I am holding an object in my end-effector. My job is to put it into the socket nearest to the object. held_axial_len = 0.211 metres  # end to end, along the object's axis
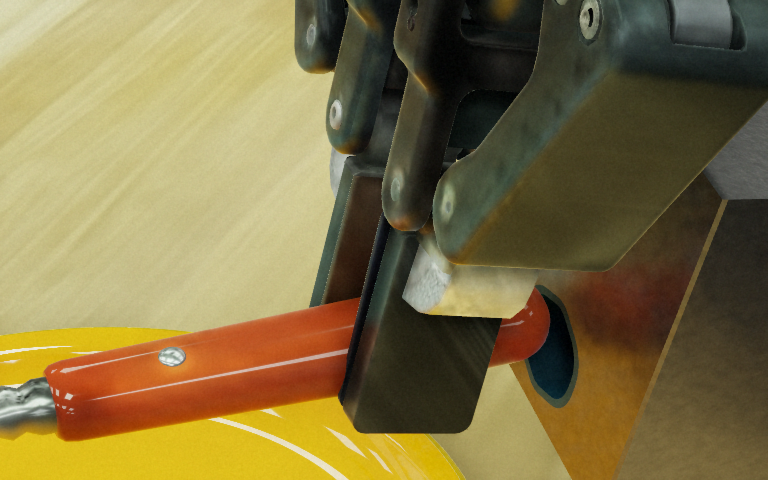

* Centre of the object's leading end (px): (544, 308)
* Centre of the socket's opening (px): (548, 345)
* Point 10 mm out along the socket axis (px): (496, 348)
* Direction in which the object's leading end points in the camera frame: [0.94, -0.17, 0.30]
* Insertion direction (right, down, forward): [0.92, -0.02, 0.39]
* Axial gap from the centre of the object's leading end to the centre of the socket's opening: 2.6 mm
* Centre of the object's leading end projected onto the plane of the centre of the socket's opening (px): (557, 308)
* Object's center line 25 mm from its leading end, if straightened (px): (412, 314)

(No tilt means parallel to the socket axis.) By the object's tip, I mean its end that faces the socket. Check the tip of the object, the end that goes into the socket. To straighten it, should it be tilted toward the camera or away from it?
Away from it

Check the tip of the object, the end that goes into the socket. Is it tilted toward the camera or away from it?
Toward the camera

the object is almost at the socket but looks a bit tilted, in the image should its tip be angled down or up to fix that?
its tip should be angled down.

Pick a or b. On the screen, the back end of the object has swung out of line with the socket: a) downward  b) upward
a

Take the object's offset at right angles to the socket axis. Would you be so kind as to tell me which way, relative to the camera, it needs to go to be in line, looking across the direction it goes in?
Away from the camera

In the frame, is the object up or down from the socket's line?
It's up from the line in the frame.

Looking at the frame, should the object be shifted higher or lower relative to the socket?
Lower
